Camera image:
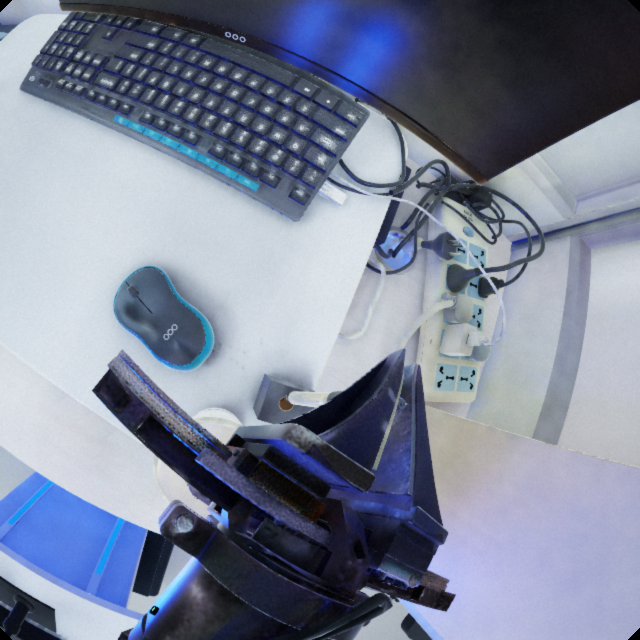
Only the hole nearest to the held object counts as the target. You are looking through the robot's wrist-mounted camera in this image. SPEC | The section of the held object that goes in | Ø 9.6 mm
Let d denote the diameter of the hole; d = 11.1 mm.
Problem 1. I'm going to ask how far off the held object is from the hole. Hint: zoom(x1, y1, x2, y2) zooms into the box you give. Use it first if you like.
zoom(250, 330, 350, 430)
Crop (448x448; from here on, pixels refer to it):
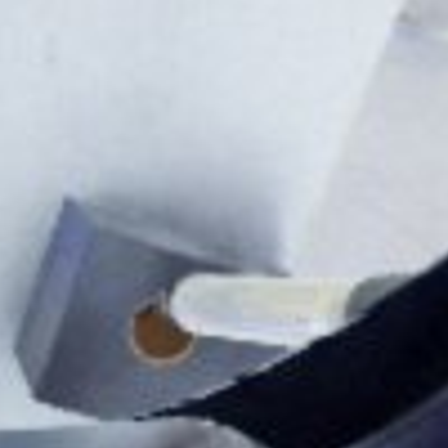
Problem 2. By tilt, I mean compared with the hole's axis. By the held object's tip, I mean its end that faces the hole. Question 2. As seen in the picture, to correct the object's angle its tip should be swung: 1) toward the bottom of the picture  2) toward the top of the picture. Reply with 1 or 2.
2
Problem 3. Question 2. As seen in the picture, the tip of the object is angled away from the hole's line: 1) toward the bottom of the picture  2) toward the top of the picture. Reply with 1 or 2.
1
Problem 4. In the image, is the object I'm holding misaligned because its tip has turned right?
No
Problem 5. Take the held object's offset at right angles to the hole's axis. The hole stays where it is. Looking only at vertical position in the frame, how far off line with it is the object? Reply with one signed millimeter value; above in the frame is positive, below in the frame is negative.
+5.5 mm
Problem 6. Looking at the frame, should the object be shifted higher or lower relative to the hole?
Lower
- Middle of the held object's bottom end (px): [177, 302]
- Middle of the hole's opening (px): [162, 330]
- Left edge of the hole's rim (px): [131, 332]
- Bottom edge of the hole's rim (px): [163, 361]
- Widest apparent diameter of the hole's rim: 63 px
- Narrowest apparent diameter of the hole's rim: 60 px
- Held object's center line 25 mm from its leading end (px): [228, 306]
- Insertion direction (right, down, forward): [-0.31, 0.04, 0.95]
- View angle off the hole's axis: 18°
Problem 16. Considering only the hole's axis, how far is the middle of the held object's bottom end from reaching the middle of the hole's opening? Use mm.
Unclear at this size: probably 0 to 10 mm. A closer look would settle it.
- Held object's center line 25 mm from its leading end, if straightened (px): [211, 334]
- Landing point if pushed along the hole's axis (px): [174, 299]
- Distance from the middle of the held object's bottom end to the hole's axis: 6.0 mm
